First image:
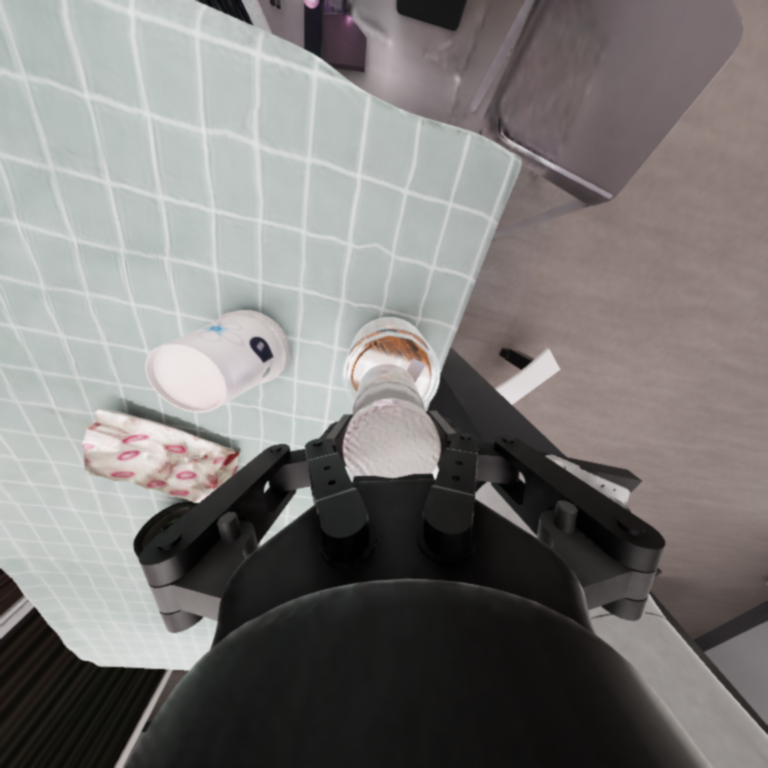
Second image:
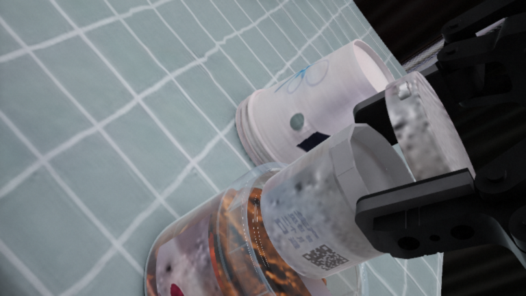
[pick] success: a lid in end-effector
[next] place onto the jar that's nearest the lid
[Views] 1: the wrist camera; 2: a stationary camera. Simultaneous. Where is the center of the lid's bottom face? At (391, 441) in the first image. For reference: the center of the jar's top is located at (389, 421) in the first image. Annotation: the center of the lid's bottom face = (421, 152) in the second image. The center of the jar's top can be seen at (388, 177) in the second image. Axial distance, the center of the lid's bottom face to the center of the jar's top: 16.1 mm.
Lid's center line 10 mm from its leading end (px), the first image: (391, 450)
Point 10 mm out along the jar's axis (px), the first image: (389, 430)
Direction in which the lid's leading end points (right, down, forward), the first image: [0.00, -0.29, 0.96]
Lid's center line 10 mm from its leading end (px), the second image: (448, 141)
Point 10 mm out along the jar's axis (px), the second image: (411, 165)
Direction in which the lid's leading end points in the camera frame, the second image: [-0.80, 0.40, 0.46]
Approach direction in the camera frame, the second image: [-0.70, 0.48, 0.53]
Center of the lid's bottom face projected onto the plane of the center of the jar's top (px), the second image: (383, 173)
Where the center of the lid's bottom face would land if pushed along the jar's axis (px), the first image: (389, 425)
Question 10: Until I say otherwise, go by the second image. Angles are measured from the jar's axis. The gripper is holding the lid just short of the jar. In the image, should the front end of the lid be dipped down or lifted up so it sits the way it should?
down
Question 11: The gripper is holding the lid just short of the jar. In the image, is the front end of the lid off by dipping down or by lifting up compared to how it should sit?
up
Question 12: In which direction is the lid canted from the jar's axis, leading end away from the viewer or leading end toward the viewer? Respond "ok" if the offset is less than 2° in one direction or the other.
Toward
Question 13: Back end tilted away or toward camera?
away
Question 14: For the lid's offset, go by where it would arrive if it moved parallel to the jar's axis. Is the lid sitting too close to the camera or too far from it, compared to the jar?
Too close
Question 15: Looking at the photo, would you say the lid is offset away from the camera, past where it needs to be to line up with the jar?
No
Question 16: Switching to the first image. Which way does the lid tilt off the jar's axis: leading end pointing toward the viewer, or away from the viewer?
Away
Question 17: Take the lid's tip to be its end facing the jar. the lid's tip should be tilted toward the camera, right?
yes
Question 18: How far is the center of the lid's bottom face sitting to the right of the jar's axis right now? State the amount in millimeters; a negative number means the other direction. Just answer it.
0
